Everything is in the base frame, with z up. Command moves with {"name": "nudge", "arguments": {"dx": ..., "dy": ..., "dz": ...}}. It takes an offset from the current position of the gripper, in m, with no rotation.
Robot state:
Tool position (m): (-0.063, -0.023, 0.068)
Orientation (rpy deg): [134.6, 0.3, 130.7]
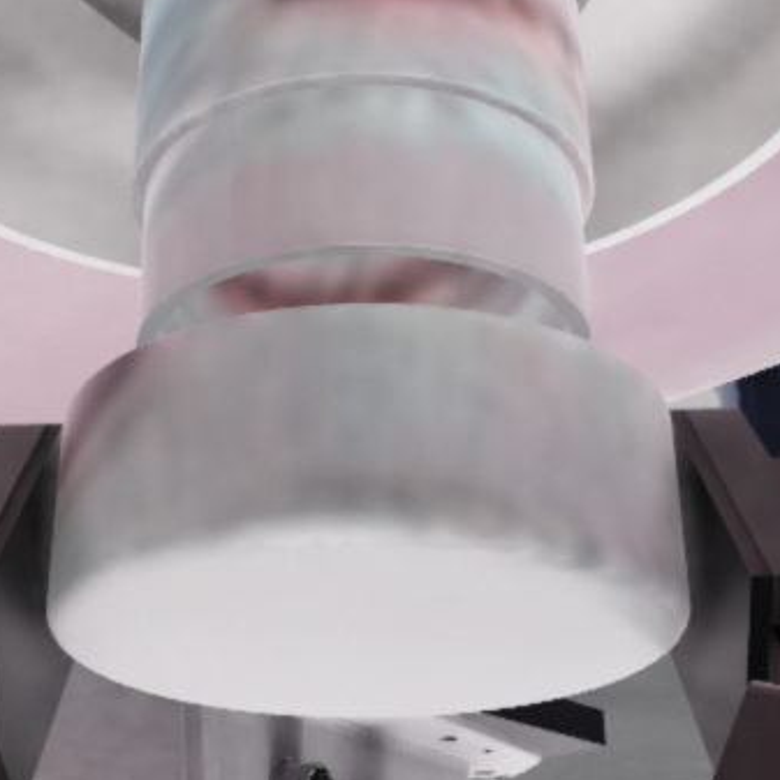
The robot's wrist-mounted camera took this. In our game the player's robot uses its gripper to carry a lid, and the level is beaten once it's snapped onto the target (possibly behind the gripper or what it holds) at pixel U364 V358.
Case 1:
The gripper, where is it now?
(-0.063, -0.023, 0.068)
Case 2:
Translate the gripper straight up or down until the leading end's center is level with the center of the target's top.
{"name": "nudge", "arguments": {"dx": 0.000, "dy": 0.000, "dz": -0.012}}
